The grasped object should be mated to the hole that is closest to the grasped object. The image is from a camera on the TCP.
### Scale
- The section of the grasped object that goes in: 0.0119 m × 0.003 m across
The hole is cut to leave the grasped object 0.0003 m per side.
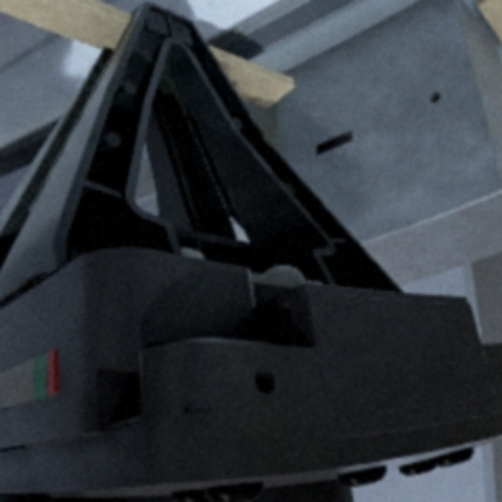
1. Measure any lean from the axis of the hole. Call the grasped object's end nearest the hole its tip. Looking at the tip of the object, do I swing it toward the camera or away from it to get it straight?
Away
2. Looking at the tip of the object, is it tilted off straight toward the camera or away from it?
Toward
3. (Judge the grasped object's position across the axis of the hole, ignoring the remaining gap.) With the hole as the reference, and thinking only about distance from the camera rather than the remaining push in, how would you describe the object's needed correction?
Further from the camera
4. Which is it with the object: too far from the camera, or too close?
Too close to the camera, 8 mm.
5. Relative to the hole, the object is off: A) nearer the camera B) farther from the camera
A
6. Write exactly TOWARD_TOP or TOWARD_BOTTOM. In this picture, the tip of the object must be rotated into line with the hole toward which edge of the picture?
TOWARD_BOTTOM
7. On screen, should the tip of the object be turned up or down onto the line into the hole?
down
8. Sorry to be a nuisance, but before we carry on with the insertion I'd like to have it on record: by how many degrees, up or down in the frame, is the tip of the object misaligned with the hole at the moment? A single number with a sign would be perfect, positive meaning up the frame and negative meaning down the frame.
+15°
